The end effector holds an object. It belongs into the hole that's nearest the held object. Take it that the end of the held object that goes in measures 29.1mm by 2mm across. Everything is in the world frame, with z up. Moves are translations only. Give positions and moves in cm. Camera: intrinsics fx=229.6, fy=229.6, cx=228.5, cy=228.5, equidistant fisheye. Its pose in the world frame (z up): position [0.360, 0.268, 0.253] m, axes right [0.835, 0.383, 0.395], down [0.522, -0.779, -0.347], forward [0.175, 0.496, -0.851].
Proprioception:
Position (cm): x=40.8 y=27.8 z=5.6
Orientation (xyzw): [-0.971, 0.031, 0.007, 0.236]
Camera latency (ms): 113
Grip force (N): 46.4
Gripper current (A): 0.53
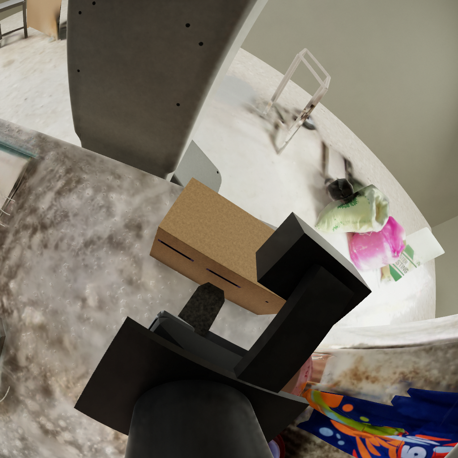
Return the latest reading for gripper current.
0.53 A
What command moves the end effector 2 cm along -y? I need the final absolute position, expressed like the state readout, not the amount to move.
x=40.8 y=25.8 z=5.6
